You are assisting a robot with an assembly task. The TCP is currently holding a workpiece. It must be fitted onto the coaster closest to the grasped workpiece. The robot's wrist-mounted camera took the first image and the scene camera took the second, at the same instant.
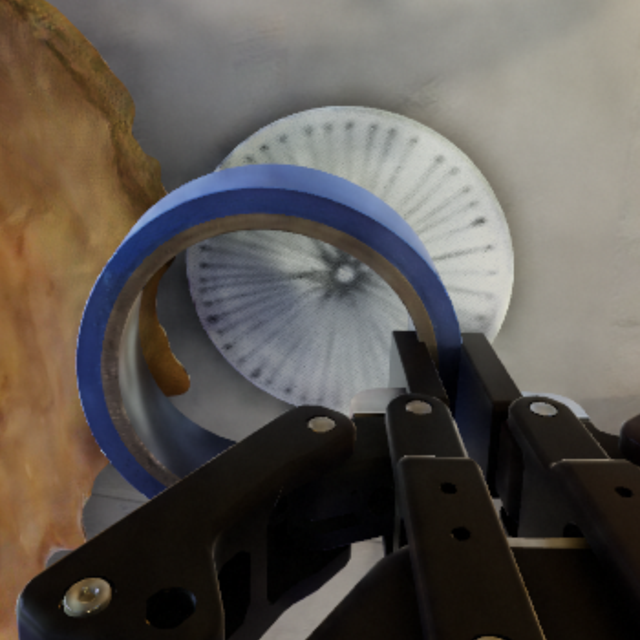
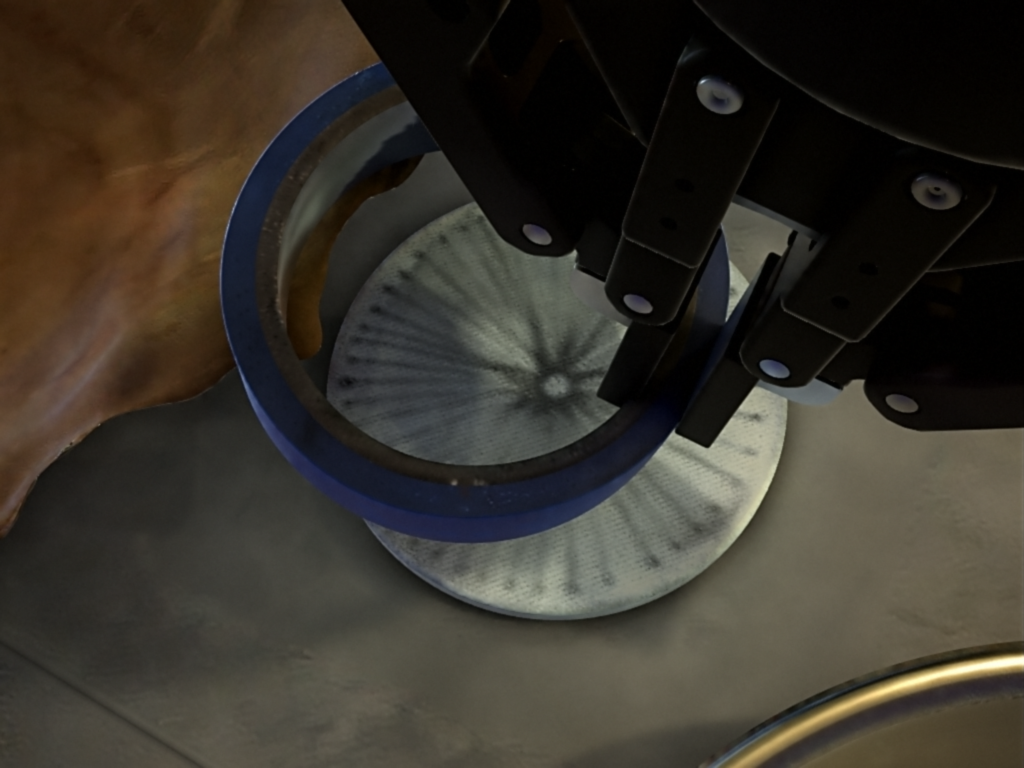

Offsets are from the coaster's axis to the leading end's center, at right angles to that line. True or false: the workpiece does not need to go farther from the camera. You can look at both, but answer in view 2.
True
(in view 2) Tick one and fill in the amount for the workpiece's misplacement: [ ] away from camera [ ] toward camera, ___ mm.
Away from camera, 3.4 mm
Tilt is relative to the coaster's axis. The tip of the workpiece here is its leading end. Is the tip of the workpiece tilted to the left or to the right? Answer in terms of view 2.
The tip is tilted to the left.
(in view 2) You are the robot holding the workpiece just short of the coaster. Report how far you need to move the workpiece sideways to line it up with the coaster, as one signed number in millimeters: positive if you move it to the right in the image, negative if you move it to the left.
+16.8 mm
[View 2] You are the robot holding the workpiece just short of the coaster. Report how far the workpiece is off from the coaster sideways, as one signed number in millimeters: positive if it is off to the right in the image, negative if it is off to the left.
-16.8 mm
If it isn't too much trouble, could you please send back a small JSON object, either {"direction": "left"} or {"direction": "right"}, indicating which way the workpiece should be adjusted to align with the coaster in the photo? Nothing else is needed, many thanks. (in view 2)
{"direction": "right"}
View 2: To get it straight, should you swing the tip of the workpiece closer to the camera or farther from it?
closer
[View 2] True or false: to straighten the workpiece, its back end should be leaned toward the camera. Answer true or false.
false
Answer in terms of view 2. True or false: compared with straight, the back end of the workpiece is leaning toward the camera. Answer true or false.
true
